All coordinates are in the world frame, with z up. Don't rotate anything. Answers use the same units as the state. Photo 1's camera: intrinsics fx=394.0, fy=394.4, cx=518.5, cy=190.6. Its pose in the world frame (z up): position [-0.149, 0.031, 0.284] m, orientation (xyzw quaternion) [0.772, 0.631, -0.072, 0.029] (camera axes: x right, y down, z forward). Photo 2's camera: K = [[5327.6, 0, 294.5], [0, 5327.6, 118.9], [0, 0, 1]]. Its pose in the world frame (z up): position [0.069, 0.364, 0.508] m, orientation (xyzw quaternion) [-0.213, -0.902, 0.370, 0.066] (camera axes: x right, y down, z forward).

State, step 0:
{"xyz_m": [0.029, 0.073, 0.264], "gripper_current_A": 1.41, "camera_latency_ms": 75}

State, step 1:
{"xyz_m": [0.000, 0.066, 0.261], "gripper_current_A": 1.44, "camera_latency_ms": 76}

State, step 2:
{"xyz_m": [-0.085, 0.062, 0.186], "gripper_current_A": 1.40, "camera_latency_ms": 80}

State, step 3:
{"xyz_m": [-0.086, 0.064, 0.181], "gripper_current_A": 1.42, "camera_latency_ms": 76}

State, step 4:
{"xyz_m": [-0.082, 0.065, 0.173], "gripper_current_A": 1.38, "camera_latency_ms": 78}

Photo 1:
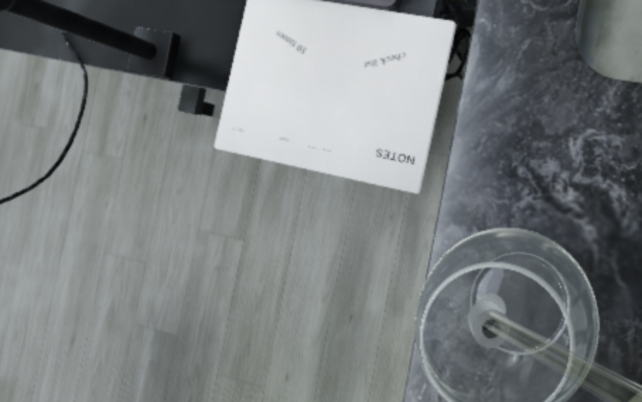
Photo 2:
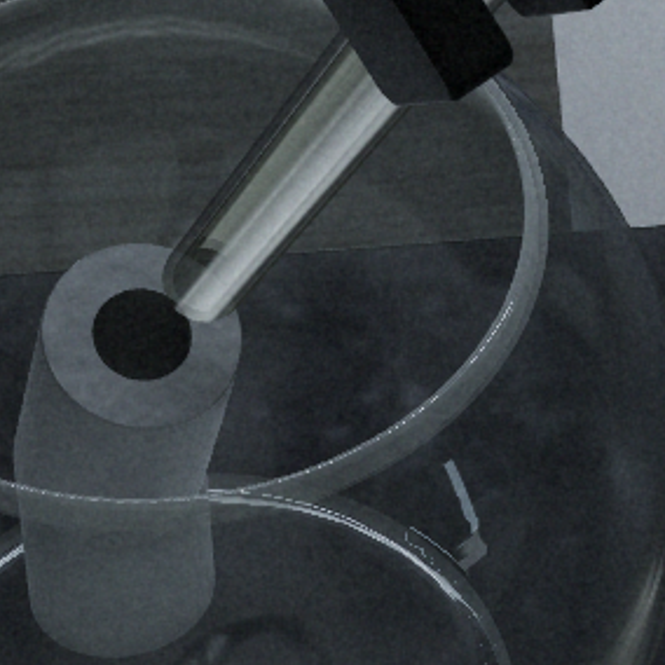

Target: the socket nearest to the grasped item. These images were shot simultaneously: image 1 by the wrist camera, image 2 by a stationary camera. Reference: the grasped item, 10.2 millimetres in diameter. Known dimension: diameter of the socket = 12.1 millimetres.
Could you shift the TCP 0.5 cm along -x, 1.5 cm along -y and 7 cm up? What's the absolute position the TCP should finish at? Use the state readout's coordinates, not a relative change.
[-0.087, 0.050, 0.243]

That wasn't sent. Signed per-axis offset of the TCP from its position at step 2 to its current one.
[0.003, 0.003, -0.013]

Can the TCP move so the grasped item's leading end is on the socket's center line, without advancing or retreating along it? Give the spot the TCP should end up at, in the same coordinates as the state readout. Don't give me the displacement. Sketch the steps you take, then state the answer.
Now at [-0.082, 0.065, 0.173]
Move by [0.007, 0.001, 0.000]
x: -0.082 + 0.007 = -0.075
y: 0.065 + 0.001 = 0.066
z: 0.173 + 0.000 = 0.173
Answer: [-0.075, 0.066, 0.173]
